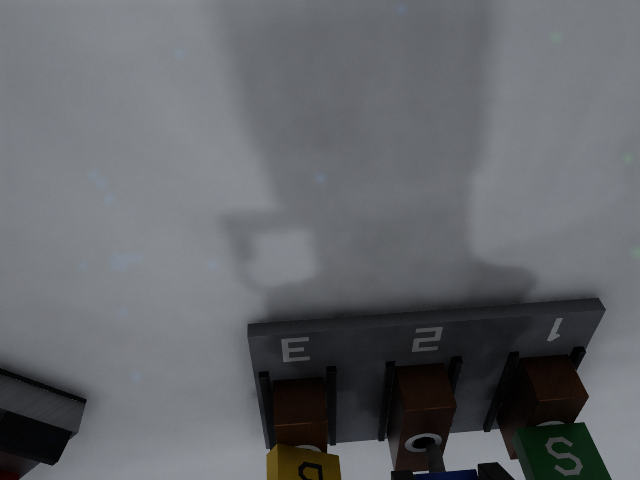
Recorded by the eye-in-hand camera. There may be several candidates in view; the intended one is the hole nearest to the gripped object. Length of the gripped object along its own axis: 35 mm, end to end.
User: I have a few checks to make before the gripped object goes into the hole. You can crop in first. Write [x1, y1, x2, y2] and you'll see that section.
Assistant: [380, 380, 480, 480]
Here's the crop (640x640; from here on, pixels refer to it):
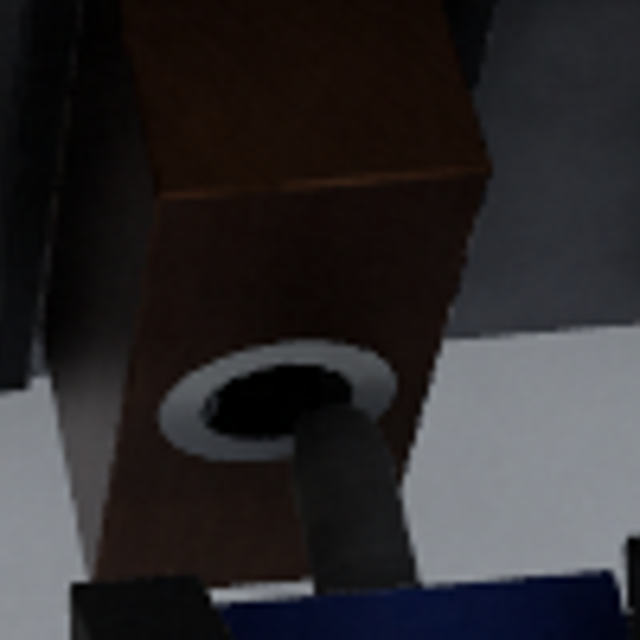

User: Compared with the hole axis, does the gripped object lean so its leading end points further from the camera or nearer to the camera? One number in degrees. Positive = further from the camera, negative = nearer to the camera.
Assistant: -8
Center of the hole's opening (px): (277, 402)
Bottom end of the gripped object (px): (331, 416)
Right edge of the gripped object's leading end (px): (375, 409)
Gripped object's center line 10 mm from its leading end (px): (368, 594)
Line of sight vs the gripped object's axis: 72 degrees
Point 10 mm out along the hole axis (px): (317, 570)
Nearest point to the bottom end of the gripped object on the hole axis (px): (280, 412)
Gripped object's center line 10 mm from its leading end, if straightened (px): (372, 584)
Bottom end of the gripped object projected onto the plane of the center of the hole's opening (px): (328, 406)
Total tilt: 8 degrees
